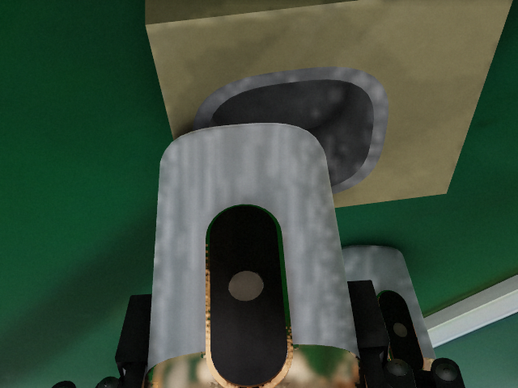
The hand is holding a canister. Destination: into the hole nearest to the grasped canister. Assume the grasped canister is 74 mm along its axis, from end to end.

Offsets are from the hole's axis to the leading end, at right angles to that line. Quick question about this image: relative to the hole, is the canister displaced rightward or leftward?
It's displaced leftward.

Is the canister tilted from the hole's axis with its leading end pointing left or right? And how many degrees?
3.6 deg right

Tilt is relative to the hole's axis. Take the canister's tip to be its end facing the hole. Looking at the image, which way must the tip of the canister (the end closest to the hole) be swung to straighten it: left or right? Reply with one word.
left

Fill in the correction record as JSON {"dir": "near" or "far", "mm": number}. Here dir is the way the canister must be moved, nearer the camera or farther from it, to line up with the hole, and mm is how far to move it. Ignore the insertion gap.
{"dir": "near", "mm": 4.2}

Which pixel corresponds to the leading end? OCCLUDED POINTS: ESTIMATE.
(244, 177)

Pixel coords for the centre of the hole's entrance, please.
(291, 144)

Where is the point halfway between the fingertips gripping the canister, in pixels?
(253, 323)

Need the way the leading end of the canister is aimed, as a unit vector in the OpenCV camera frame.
[-0.06, -0.79, 0.61]

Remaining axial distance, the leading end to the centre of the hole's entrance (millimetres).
6.1 mm

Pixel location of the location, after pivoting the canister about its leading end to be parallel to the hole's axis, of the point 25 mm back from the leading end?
(254, 246)

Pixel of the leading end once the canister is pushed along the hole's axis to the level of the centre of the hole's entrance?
(242, 162)
